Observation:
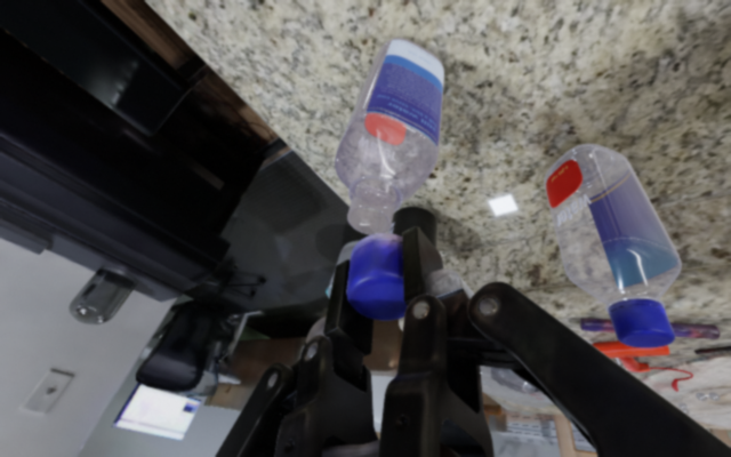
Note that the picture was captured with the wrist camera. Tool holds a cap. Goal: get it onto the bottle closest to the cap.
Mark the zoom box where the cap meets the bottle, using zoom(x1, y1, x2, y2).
zoom(310, 130, 510, 330)
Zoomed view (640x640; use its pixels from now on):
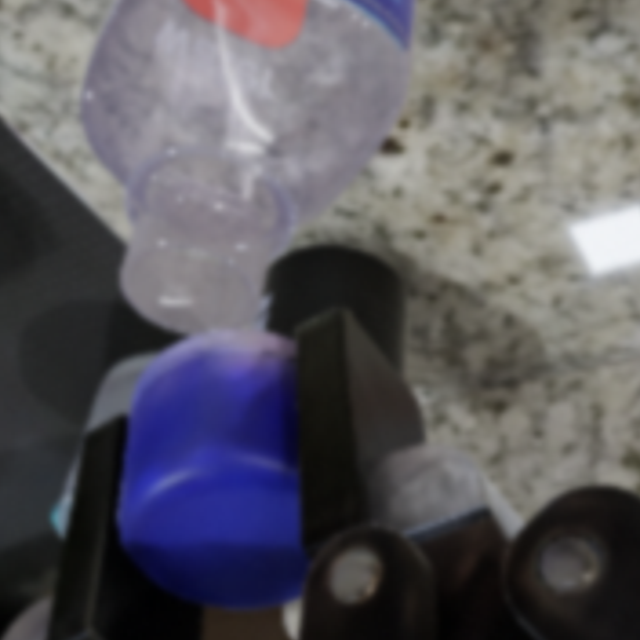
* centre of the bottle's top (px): [189, 291]
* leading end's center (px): [239, 412]
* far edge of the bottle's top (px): [182, 333]
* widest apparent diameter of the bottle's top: 144 px
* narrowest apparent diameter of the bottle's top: 91 px
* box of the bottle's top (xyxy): [119, 240, 261, 336]
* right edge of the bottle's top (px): [261, 306]
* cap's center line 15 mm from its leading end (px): [237, 493]
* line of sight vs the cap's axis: 43.7°
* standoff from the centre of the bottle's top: 32.0 mm
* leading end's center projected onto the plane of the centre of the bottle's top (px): [270, 247]

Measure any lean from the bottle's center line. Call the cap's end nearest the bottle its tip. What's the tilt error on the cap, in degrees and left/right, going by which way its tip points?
5.6° left

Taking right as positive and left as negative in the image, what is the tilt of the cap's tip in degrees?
-5.6°

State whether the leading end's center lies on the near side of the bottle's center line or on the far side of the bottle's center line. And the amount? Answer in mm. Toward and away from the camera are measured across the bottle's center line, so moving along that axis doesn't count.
near side, 15.3 mm

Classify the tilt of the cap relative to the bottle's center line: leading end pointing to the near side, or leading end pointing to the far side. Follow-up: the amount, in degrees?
far side, 14.5°

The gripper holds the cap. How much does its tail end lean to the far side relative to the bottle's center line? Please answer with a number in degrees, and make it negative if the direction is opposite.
-14.5
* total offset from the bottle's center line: 19.2 mm
